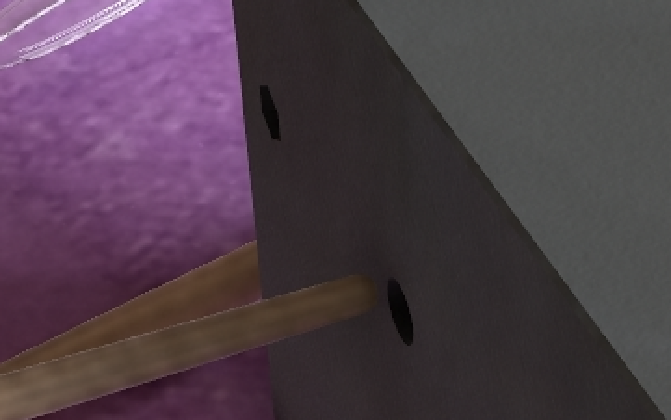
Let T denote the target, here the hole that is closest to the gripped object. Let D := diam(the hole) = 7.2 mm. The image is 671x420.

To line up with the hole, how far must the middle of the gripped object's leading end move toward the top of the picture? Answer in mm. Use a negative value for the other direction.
-3
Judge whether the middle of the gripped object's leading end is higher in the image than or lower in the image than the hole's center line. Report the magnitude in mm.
Higher, 3 mm
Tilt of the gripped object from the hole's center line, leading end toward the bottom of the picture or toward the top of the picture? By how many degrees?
Up, 1°
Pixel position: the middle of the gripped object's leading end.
(375, 289)
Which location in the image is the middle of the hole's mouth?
(400, 311)
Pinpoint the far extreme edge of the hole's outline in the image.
(391, 314)
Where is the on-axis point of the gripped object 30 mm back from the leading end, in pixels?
(97, 372)
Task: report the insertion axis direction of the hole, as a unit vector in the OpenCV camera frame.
[0.94, -0.27, 0.19]
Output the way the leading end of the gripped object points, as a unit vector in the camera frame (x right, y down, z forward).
[0.94, -0.28, 0.20]
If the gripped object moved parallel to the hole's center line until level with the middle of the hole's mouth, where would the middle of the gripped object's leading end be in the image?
(392, 284)
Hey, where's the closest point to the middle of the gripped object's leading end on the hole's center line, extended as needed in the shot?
(383, 316)
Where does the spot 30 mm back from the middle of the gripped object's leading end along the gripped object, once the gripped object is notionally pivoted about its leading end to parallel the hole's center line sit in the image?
(95, 366)
